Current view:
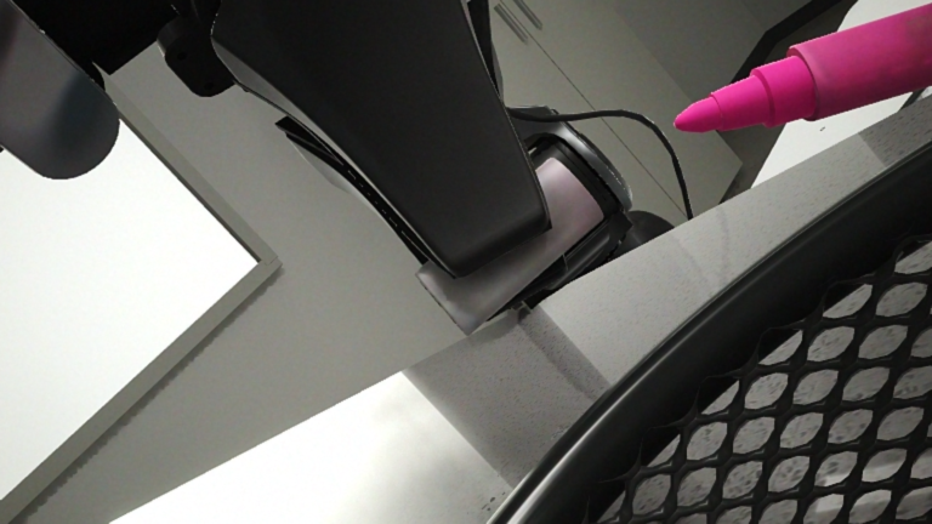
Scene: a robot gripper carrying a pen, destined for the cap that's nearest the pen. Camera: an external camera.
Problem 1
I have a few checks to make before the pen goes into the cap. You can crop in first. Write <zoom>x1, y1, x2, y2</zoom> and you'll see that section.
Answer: <zoom>420, 0, 810, 390</zoom>
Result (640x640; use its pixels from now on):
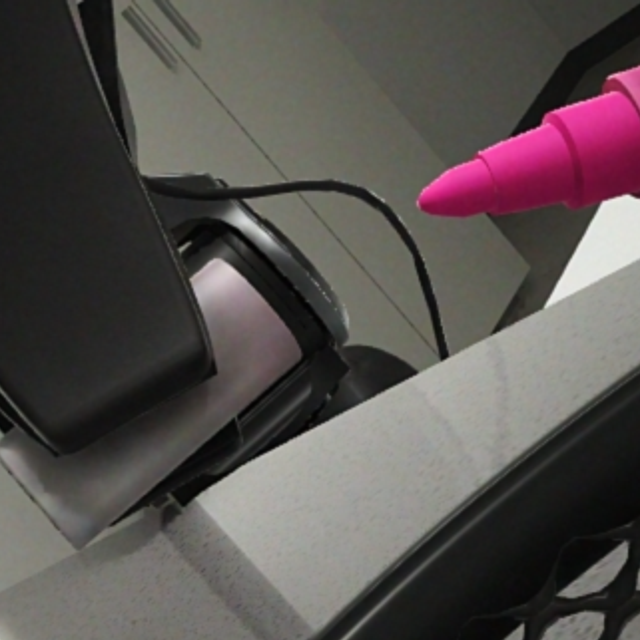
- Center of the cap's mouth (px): (257, 310)
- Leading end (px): (419, 205)
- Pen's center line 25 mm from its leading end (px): (626, 141)
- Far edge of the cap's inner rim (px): (249, 317)
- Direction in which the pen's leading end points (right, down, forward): [-0.96, 0.29, -0.01]
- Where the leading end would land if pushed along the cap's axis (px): (273, 329)
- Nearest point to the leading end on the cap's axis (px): (403, 185)

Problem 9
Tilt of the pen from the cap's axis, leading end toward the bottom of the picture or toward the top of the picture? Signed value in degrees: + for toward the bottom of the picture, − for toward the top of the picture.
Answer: -23.5

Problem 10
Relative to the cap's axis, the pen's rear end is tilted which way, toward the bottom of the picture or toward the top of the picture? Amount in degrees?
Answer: Down, 23.5°

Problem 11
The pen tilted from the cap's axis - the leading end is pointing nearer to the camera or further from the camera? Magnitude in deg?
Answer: Further, 2.5°

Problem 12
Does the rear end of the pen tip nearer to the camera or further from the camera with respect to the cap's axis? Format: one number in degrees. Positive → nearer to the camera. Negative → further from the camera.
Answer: +2.5
